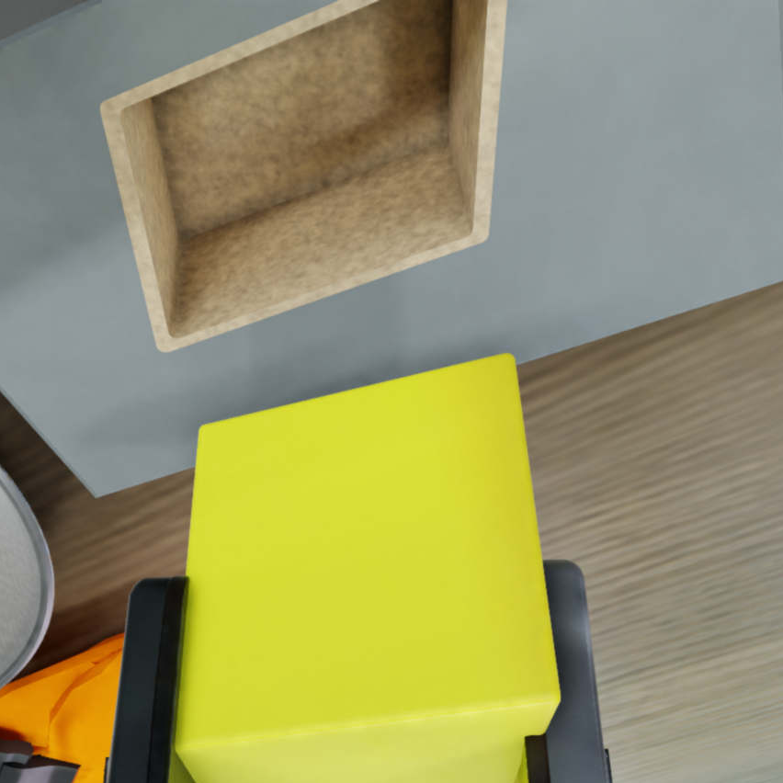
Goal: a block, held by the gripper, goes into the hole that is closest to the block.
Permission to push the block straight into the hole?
Not yet. Swing the block's back end 3.6° to the right and 8.7° nearer to the camera, pivoting on its leading end. Shift the block 2 mm to the left and 28 mm nearer to the camera. Then guide it straight in.
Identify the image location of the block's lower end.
[349, 456]
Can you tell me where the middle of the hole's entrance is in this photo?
[306, 176]
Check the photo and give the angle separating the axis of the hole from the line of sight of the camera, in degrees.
30.9
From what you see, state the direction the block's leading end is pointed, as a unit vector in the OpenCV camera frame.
[0.00, -0.83, 0.55]
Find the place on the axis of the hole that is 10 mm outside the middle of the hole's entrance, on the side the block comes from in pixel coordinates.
[309, 223]
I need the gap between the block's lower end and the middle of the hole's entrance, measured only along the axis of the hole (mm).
21
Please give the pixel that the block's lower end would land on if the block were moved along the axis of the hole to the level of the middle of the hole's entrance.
[339, 348]
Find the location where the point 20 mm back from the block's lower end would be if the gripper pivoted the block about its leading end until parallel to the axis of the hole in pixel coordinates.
[361, 583]
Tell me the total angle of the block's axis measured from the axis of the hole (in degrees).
9.4
